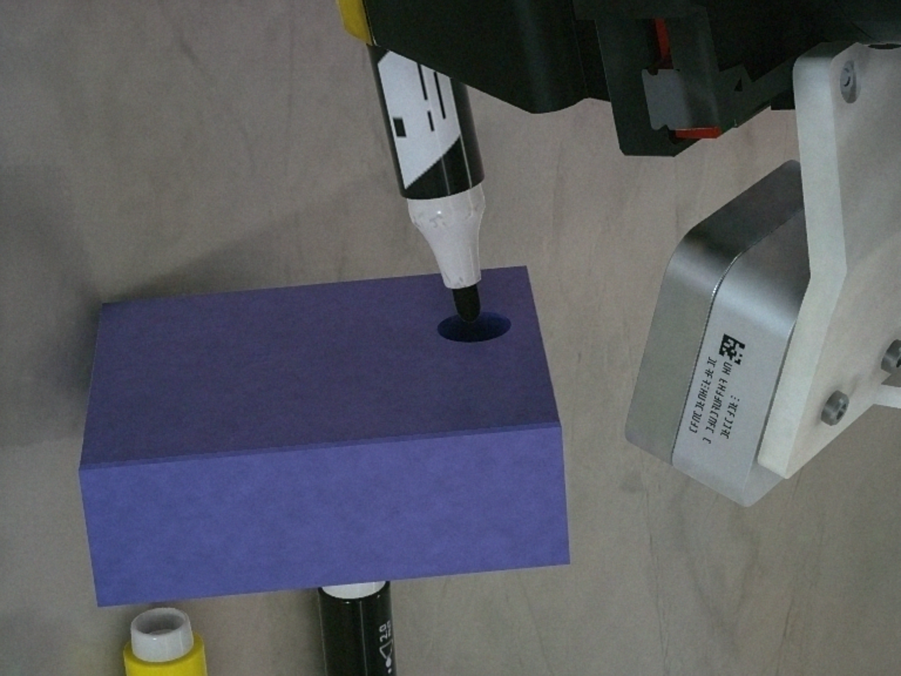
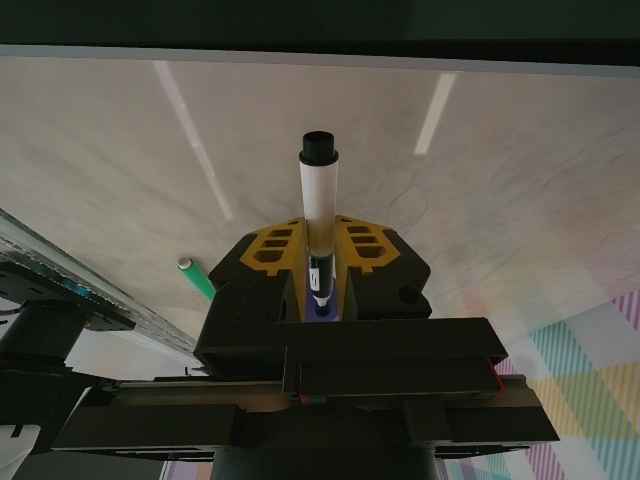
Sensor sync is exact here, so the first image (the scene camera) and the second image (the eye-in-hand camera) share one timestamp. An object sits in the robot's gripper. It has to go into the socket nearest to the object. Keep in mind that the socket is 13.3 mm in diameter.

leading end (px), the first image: [471, 322]
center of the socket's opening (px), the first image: [474, 326]
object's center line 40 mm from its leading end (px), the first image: [426, 108]
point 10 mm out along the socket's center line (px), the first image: [470, 275]
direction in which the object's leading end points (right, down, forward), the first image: [0.20, 0.92, 0.34]
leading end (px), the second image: [322, 307]
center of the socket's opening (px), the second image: [322, 308]
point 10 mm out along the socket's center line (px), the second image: [322, 303]
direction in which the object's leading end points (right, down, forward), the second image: [0.02, 0.72, 0.69]
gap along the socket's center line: 0.9 mm
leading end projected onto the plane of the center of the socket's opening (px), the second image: [322, 308]
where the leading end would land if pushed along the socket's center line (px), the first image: [472, 327]

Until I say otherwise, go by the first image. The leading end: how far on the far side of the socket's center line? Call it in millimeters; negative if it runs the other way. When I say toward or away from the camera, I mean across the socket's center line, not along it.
-0.1

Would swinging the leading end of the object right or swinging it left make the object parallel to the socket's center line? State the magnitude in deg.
left, 7°

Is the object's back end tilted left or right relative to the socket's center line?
left

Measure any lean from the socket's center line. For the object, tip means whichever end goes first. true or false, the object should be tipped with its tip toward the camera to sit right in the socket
false

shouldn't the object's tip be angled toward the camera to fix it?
no

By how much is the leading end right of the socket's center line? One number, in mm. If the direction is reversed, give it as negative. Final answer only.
-0.4

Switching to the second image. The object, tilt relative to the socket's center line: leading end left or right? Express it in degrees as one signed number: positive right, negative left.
+1
